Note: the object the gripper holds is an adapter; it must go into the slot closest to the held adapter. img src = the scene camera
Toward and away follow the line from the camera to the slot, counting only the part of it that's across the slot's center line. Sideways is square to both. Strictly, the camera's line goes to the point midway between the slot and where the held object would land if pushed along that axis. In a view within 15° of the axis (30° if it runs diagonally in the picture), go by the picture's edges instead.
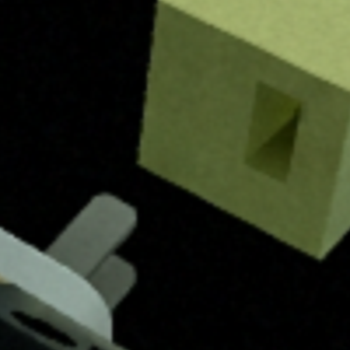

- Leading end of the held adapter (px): (121, 234)
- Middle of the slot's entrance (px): (272, 133)
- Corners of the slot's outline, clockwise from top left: (257, 79), (303, 101), (286, 185), (243, 162)
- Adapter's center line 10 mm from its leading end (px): (75, 286)
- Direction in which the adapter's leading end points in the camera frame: [0.56, -0.65, 0.51]
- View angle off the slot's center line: 45 deg
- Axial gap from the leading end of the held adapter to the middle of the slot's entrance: 0.0304 m
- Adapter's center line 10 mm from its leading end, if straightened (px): (75, 275)
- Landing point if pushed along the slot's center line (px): (245, 122)
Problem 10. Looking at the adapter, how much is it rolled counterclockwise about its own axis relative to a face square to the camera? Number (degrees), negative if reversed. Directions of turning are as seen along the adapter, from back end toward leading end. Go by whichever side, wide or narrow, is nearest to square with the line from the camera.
23
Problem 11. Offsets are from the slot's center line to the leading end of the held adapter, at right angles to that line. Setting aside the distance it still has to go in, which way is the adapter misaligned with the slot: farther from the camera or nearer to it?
Farther
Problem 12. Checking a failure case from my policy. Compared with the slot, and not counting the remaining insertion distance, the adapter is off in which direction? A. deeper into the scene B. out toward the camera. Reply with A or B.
A
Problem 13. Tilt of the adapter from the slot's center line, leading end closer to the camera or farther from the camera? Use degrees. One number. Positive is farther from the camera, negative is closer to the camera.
-10
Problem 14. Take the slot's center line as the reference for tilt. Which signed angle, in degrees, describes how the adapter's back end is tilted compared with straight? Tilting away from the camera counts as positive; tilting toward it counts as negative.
+10°
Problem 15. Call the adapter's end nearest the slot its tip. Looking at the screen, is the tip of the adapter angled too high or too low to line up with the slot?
Too high
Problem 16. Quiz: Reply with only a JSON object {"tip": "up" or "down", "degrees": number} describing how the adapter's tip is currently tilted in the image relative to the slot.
{"tip": "up", "degrees": 6}
